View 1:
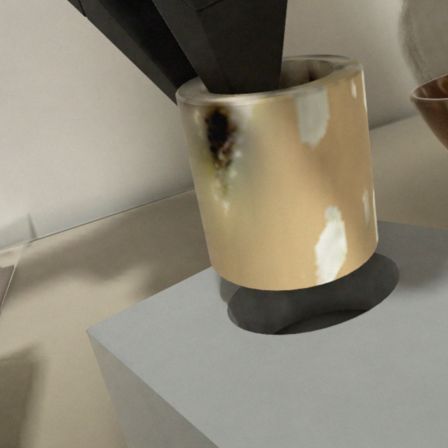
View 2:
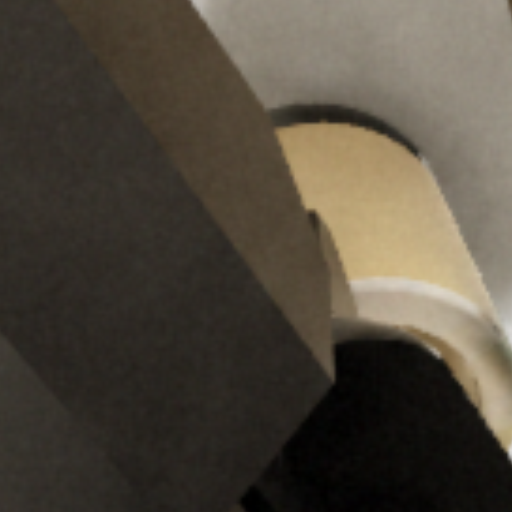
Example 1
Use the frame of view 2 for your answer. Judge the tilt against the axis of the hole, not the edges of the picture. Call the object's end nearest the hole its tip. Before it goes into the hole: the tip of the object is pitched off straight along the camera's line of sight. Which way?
Toward the lens

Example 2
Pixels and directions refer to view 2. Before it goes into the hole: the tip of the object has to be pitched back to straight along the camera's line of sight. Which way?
Away from the lens

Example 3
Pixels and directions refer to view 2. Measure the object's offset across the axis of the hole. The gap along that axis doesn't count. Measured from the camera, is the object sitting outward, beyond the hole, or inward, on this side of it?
Inward

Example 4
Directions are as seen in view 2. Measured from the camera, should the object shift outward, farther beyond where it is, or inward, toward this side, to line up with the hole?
Outward

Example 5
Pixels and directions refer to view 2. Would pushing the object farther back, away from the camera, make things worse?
No
